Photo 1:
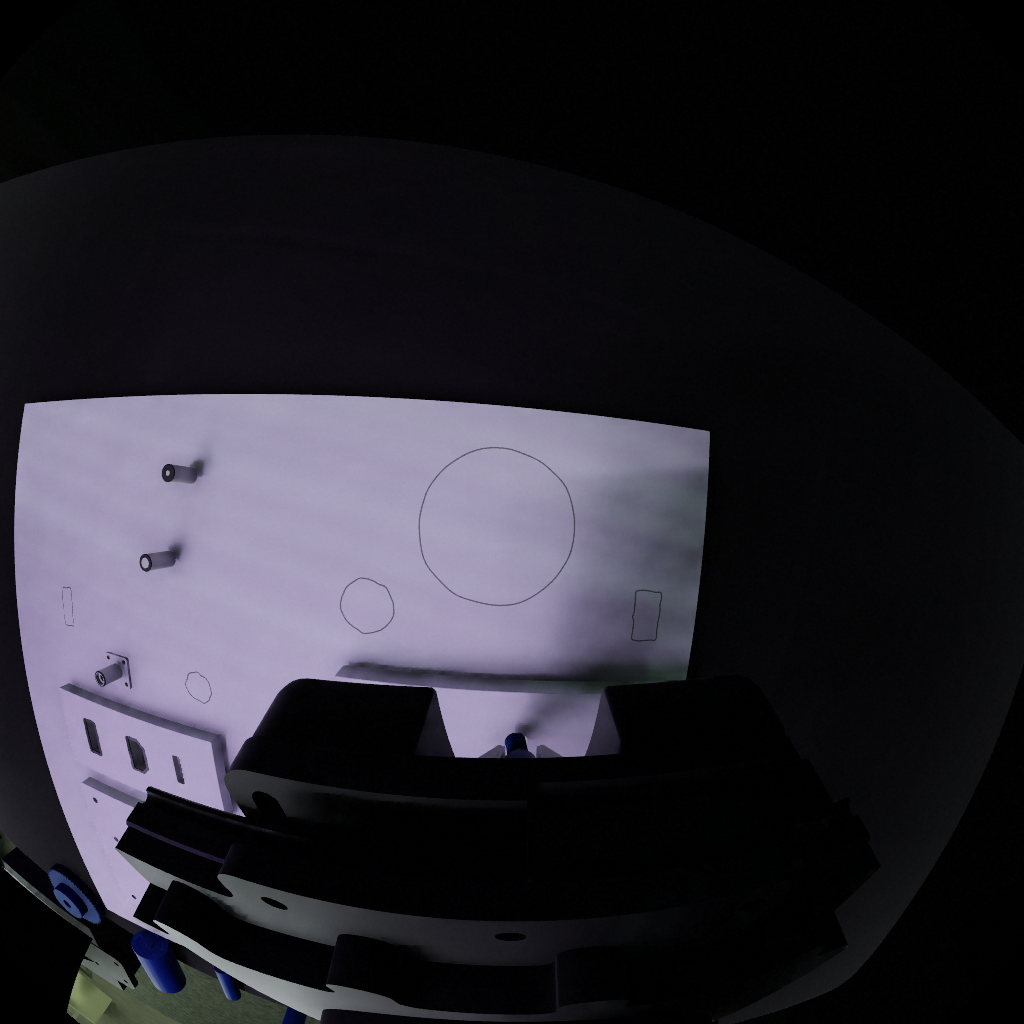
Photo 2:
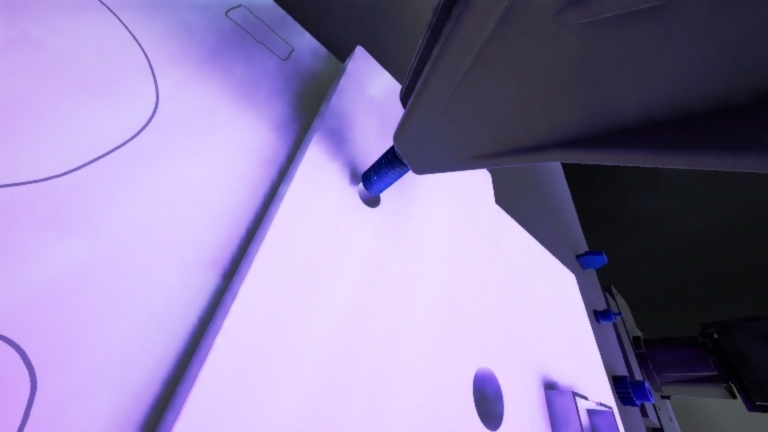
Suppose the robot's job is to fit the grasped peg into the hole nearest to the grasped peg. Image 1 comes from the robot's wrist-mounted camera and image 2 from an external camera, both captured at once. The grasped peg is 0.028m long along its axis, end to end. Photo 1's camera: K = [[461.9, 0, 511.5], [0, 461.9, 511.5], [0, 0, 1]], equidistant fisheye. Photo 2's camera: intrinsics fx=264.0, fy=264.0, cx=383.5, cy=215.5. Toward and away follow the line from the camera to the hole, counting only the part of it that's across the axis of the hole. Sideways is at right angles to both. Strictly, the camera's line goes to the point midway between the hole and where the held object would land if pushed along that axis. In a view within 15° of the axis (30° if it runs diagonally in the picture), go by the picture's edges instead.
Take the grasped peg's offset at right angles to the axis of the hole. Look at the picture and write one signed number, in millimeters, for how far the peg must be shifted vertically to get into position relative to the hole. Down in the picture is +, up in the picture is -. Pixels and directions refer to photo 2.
+2.3 mm
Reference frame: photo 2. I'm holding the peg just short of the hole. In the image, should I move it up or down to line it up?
down
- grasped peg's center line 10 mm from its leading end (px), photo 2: (392, 165)
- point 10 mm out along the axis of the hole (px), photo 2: (391, 179)
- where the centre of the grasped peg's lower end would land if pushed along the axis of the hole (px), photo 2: (361, 191)
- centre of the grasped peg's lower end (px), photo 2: (371, 183)
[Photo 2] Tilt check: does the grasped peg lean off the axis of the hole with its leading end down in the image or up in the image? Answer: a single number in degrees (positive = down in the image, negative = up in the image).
3
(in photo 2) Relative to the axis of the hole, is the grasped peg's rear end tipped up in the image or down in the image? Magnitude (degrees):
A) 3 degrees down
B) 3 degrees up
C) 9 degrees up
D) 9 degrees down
B
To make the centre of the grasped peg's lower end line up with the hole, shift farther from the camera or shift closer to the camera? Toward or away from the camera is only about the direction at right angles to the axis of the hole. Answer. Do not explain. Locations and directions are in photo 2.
farther
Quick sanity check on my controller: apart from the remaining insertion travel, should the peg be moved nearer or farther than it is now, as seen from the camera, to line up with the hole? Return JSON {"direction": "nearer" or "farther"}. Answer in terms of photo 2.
{"direction": "farther"}
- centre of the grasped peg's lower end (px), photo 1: (515, 741)
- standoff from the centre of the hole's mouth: 5.2 mm
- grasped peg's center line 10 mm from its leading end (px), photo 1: (517, 752)
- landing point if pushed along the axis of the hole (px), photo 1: (514, 735)
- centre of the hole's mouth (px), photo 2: (369, 194)
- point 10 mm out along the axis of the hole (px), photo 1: (518, 754)
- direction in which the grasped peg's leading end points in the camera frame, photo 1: [-0.07, 0.07, 1.00]
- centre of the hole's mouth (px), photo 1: (516, 742)
